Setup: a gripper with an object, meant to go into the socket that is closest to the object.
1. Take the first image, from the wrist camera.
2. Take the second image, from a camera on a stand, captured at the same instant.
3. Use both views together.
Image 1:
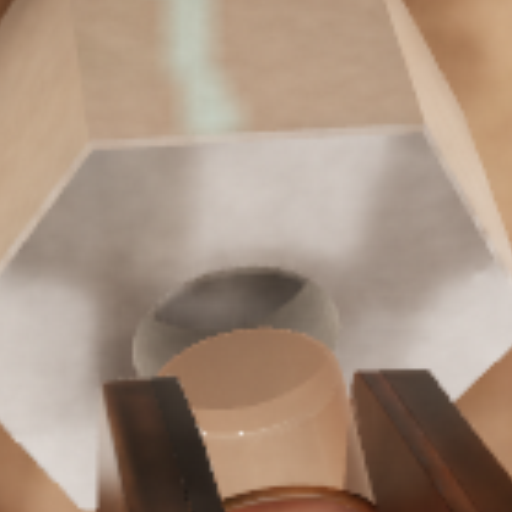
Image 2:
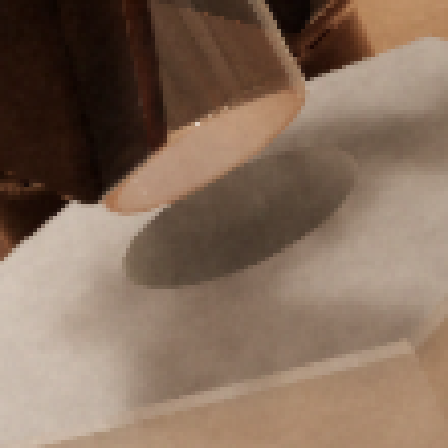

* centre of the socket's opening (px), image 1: (235, 340)
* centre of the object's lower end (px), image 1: (243, 383)
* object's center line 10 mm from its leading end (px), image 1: (259, 469)
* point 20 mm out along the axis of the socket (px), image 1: (265, 497)
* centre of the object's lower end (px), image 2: (206, 151)
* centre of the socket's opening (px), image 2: (236, 214)
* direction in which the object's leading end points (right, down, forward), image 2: [0.55, 0.80, 0.25]
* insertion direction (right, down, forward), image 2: [0.47, 0.81, 0.34]
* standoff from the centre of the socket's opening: 5.8 mm
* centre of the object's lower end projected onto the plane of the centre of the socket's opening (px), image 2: (237, 214)
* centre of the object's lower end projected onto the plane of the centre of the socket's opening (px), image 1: (234, 341)
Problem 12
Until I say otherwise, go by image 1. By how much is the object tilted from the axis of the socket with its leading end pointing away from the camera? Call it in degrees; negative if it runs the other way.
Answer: -6.5
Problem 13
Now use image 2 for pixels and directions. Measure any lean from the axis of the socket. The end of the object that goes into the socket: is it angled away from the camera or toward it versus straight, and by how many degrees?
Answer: Toward the camera, 4.2°
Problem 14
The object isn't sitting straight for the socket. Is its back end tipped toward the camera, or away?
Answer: Away
